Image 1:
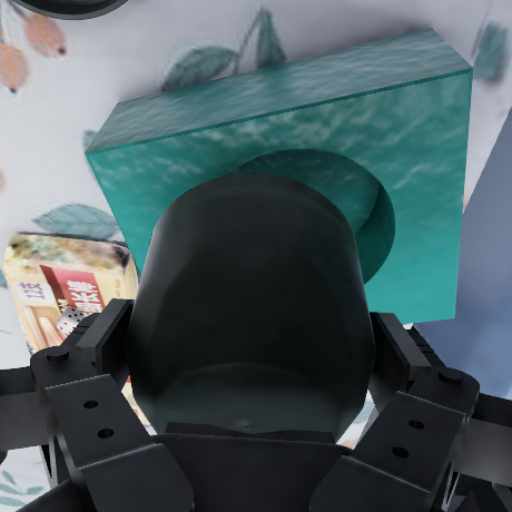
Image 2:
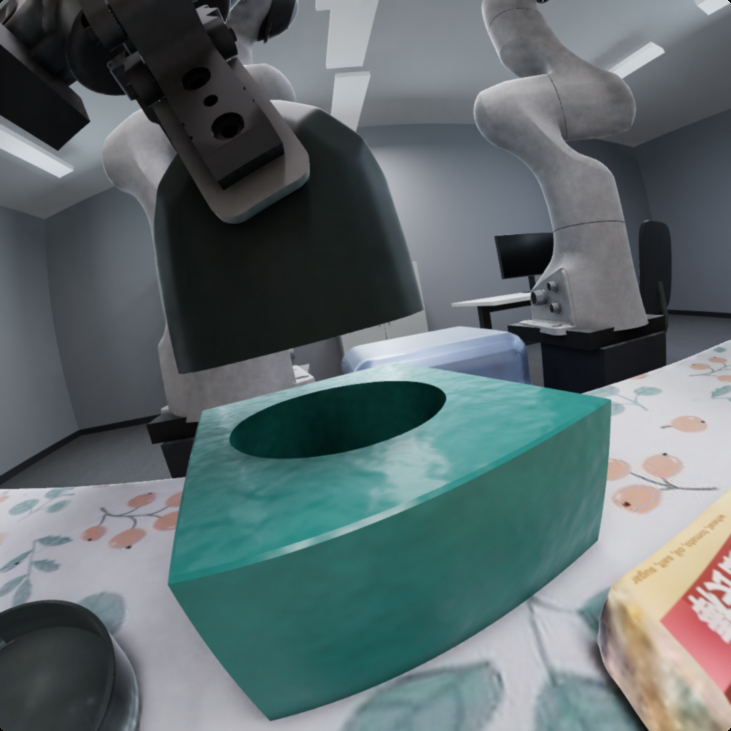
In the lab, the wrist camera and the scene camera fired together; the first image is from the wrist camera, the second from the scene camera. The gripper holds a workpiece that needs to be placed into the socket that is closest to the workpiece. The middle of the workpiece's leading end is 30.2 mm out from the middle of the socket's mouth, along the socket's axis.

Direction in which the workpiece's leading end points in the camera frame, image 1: [0.06, -0.61, 0.79]
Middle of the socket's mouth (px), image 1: (295, 239)
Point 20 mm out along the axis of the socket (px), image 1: (297, 268)
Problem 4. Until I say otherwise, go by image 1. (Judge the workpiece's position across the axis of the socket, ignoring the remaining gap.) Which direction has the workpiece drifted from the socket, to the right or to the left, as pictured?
It has drifted to the left.
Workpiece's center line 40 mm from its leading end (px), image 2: (271, 215)
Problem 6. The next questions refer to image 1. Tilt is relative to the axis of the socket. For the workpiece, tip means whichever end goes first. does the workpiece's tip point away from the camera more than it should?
yes
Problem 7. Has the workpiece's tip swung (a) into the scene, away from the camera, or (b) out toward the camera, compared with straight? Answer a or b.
a
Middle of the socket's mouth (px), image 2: (336, 410)
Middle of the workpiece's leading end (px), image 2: (300, 337)
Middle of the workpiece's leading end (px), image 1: (251, 270)
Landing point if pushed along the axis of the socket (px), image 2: (320, 429)
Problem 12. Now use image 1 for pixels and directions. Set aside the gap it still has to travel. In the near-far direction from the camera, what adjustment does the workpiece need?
Move it farther from the camera.
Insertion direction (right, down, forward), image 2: [0.18, 0.97, 0.17]
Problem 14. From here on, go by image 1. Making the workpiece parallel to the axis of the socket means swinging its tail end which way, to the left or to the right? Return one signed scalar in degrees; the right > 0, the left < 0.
-1
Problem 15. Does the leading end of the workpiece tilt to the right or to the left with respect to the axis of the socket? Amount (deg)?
Left, 1°
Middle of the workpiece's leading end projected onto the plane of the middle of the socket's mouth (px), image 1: (253, 224)
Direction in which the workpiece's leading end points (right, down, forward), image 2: [0.23, 0.96, 0.16]
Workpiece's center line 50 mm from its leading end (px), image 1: (248, 373)
